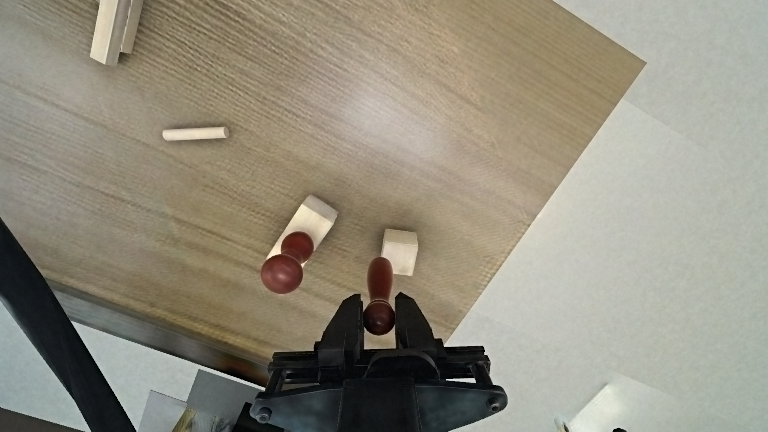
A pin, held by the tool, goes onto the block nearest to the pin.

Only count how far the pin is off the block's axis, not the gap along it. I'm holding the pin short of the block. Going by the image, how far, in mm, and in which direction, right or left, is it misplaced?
15.1 mm, left
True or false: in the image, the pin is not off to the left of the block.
False
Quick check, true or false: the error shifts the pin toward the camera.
True
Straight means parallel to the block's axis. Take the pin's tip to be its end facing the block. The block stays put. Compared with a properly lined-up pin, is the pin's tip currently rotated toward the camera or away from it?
The tip is rotated 3° away from the camera.
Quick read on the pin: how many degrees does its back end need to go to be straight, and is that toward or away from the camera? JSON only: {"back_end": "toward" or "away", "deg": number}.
{"back_end": "away", "deg": 3}
